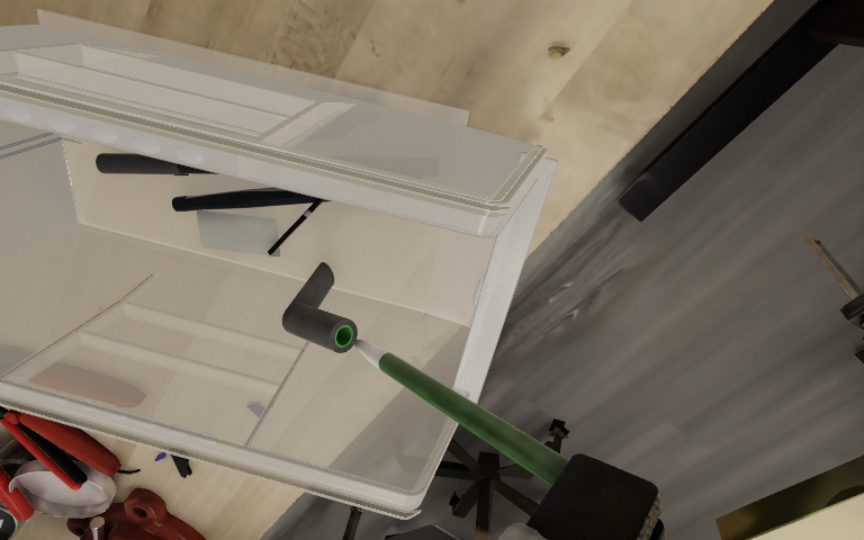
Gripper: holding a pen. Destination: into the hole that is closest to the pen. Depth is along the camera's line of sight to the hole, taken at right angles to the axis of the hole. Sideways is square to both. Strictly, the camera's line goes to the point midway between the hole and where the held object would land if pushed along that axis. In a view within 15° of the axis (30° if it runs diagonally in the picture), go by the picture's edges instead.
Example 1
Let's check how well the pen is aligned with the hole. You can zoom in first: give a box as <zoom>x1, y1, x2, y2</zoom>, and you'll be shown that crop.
<zoom>320, 290, 440, 410</zoom>
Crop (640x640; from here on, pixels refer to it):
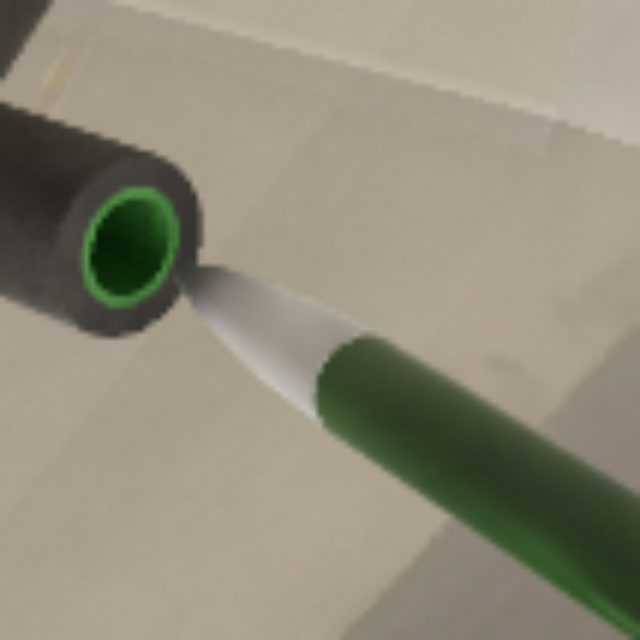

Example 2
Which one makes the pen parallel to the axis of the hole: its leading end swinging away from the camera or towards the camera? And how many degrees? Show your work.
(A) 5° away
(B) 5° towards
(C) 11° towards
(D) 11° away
If it were straight, the pen would be seen about 43° from end-on
It's seen about 32° from end-on
Its rear end leans 43 - 32 = 11° towards the camera, so its leading end points away from the camera
=> C

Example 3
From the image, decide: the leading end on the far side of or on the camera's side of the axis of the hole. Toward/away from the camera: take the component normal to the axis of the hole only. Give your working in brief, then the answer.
Leading end at x=180, y=270, hole at x=130, y=246
Gap along the axis ≈ 2.3 mm
Pushed straight in, it lands at x=163, y=264
Its miss has a component of 37.3 px away from the camera
Scale that way ≈ 8.35 px/mm
Offset = 37.3 / 8.35 = 4.5 mm
=> far side

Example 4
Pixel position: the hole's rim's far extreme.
x=165, y=260

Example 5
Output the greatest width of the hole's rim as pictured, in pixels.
103

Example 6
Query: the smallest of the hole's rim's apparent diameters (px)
75

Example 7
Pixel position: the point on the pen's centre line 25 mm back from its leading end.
x=317, y=359

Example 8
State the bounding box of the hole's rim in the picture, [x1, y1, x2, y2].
[90, 196, 170, 296]

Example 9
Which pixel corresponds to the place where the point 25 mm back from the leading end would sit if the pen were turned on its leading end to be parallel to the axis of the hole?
x=372, y=343

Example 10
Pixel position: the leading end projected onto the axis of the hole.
x=147, y=252

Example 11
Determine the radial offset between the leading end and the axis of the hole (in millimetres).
4.5
